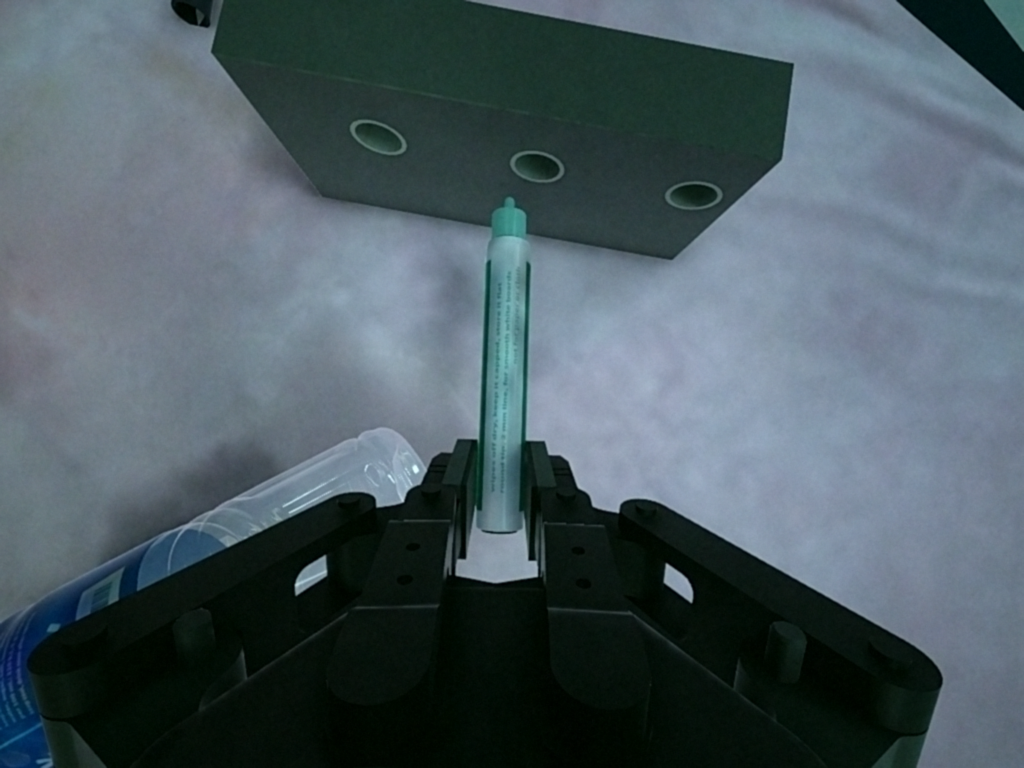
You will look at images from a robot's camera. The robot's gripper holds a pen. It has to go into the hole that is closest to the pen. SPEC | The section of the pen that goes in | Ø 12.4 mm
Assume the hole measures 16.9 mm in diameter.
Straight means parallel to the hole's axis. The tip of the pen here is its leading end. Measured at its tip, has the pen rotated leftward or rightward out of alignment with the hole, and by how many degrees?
Leftward, 7.7°
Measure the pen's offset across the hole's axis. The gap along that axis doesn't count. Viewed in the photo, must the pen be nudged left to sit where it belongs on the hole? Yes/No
No
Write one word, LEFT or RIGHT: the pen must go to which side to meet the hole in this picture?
RIGHT
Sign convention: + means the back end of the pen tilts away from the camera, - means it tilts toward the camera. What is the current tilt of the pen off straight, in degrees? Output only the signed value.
-4.5
